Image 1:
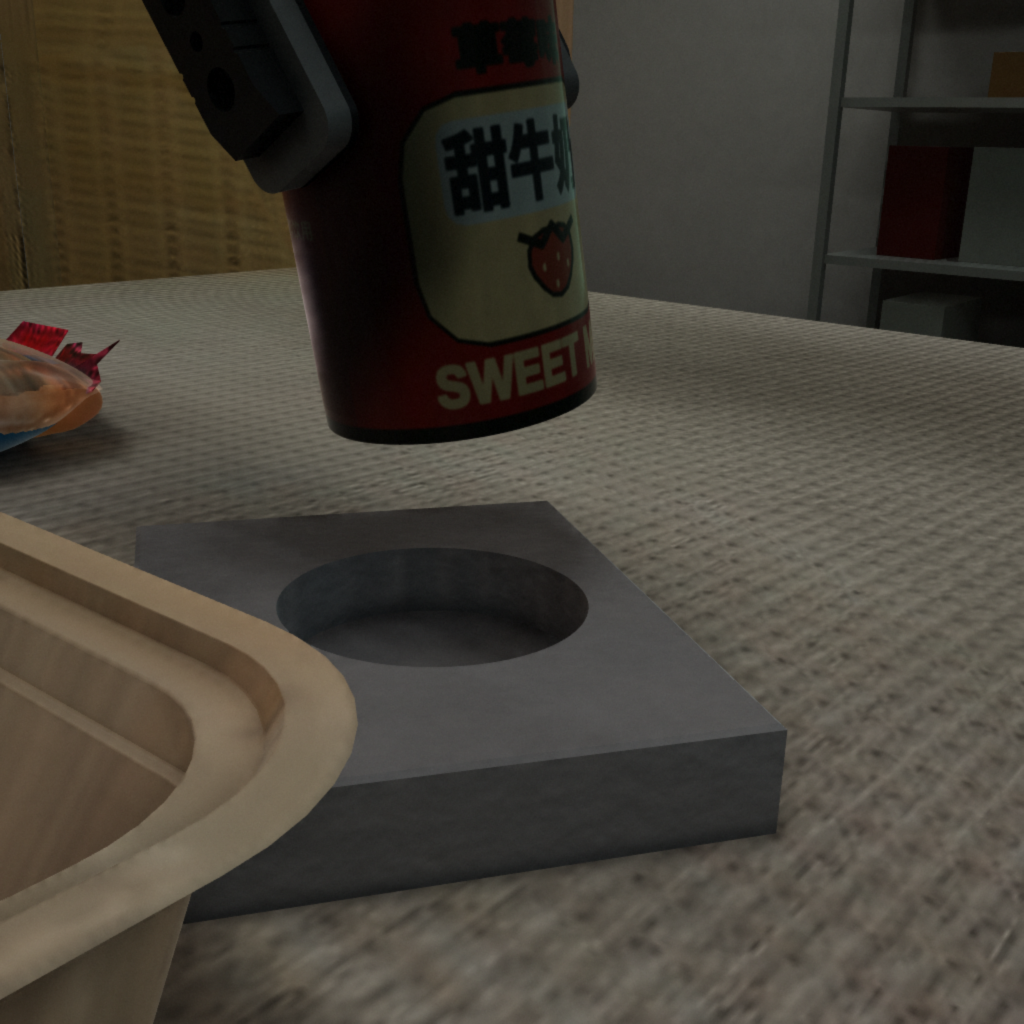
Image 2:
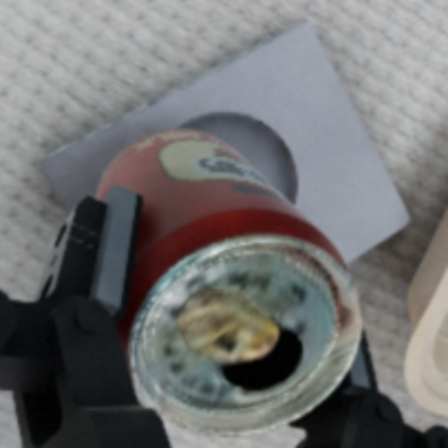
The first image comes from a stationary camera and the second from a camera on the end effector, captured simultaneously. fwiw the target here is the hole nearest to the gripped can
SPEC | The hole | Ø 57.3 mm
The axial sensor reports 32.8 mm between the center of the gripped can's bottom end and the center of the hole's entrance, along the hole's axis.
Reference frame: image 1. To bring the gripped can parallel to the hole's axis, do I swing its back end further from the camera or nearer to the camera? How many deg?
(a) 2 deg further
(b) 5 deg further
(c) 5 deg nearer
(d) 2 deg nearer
a

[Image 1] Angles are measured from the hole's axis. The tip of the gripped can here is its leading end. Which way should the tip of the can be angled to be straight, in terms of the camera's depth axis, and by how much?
Toward the camera, 2°

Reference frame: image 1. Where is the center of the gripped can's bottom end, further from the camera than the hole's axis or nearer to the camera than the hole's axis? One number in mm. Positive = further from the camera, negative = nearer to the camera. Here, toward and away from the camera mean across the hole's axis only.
20
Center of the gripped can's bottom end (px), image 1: (462, 403)
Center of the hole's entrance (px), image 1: (433, 599)
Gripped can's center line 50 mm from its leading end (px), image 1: (421, 133)
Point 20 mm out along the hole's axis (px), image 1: (434, 496)
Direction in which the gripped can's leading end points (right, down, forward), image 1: [0.13, 0.93, 0.35]
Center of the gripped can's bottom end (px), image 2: (176, 206)
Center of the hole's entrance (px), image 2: (223, 187)
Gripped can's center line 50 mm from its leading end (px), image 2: (210, 271)
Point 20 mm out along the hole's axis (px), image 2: (233, 197)
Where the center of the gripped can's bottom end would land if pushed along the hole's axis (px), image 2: (168, 188)
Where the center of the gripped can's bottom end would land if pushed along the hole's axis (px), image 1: (460, 562)

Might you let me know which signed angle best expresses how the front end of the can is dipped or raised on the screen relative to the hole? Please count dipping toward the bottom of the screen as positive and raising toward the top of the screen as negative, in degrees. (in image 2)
-8°

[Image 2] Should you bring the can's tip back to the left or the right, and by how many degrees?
The right, 4°

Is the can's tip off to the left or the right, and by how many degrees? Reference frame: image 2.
The left, 4°
